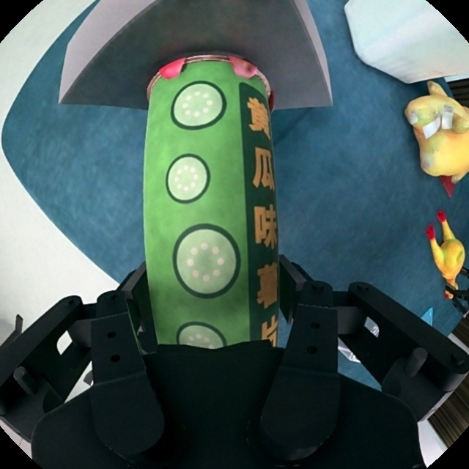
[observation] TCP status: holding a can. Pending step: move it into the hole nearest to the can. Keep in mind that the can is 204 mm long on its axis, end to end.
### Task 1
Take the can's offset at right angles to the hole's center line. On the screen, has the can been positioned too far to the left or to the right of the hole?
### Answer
It has been positioned too far to the right.

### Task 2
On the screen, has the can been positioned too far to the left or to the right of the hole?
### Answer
It has been positioned too far to the right.

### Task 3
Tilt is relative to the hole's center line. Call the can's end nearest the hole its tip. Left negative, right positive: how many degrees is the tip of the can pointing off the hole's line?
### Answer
1.9°

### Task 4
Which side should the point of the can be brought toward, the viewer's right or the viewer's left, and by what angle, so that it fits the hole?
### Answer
The viewer's left, 1.9°

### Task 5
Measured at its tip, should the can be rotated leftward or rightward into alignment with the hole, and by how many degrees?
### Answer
Leftward, 1.9°

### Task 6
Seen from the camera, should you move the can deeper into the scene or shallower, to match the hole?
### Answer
Deeper

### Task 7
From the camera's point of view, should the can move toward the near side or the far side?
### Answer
Toward the far side.

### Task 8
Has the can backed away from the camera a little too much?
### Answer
No

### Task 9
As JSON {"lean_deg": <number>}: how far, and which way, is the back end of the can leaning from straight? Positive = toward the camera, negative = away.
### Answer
{"lean_deg": 15.4}

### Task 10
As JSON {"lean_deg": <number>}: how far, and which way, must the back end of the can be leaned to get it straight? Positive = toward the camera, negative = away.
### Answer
{"lean_deg": -15.4}

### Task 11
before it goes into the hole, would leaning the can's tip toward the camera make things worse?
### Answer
no
